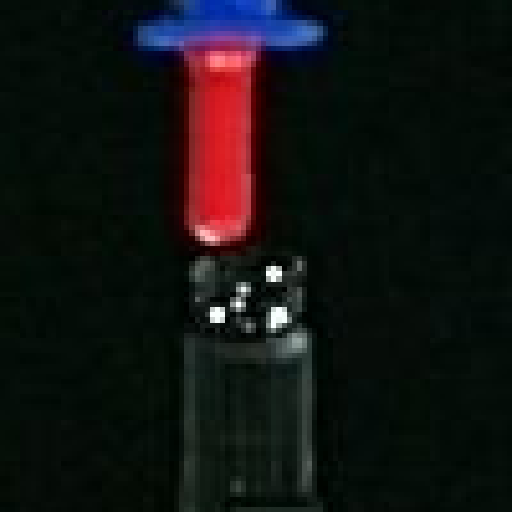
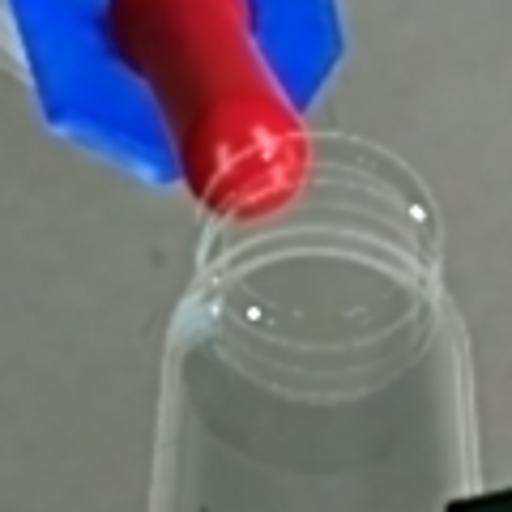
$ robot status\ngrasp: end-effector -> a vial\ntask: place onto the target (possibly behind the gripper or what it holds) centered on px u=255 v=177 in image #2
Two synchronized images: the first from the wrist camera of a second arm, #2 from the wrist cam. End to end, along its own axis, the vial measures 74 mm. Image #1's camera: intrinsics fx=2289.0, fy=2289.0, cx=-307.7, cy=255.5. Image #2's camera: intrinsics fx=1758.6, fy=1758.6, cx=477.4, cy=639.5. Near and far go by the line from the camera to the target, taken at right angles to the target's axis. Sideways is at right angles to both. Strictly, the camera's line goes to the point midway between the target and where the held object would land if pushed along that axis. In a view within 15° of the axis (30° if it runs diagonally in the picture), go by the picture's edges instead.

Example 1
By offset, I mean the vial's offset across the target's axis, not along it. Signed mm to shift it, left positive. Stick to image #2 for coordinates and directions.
3.0 mm

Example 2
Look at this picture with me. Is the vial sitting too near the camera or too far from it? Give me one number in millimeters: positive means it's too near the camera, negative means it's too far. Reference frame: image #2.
-5.8 mm

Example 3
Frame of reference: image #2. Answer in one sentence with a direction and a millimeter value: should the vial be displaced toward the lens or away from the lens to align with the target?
It should be displaced 5.8 mm toward the lens.

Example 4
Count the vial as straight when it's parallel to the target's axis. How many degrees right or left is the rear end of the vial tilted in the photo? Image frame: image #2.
16° left.

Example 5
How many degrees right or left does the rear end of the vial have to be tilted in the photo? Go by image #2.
16° right.

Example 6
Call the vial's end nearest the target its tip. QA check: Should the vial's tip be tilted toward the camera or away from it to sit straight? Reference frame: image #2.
The tip should be tilted 3° away from the camera.

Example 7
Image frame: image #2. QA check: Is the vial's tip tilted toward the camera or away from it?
The tip is tilted 3° toward the camera.

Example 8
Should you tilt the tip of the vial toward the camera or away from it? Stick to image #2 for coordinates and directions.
away
